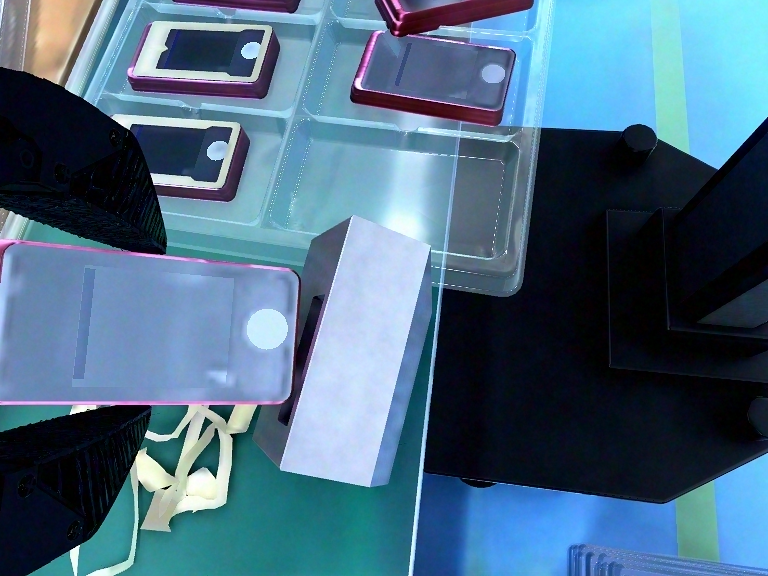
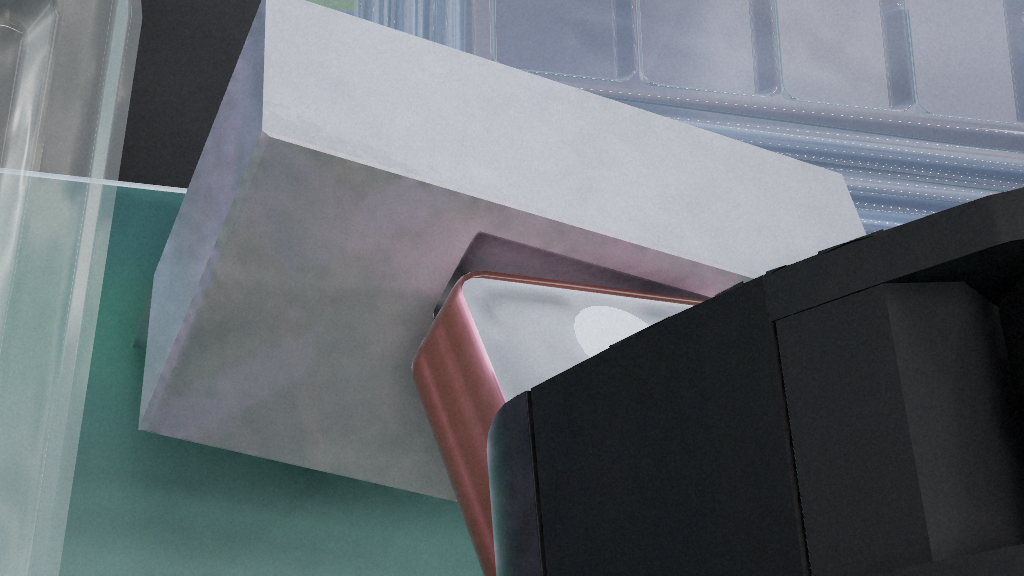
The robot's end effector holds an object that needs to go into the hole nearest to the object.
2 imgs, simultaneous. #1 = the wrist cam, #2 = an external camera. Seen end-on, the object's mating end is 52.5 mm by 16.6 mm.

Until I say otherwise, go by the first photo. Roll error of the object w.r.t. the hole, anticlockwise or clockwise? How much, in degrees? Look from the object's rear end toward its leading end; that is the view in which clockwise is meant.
1° clockwise

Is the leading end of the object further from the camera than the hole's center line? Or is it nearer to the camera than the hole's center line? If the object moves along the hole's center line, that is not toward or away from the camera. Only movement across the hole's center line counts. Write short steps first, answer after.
The first photo: leading end at [293, 335], hole at [301, 357]
The second photo: leading end at [583, 326], hole at [617, 320]
Let g be the gap along the axis, d the offset away from the first photo's camera, and s the offset downward in the first photo
s ≈ -7.6 mm
In the first photo it looks 5.3 mm out along the axis: 0.97 g + 0.26 d = 5.3
In the second photo it looks -5.0 mm across the axis (right is positive): -0.61 d + 0.79 s = -5.0
Solving: g = 5.9 mm, d = -1.6 mm
So: nearer

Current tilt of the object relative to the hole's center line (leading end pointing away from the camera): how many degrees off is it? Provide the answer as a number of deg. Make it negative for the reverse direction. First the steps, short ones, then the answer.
If it were straight, the object would be seen about 76° from end-on
It's seen about 76° from end-on
Its rear end leans 76 - 76 = 0°
So: 0

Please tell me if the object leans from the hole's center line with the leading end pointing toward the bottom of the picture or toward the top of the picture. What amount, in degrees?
13° up
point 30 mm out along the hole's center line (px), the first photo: [227, 337]
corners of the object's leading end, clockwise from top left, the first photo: [292, 277], [303, 274], [294, 400], [284, 394]
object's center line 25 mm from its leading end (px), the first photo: [229, 332]
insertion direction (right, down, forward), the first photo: [0.88, 0.31, 0.36]
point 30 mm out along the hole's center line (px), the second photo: [649, 468]
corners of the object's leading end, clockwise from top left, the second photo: [458, 264], [744, 302], [691, 379], [411, 351]
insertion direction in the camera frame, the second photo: [-0.10, -0.65, 0.75]
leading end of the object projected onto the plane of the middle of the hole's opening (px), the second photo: [577, 298]
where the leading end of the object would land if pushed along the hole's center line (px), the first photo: [307, 339]
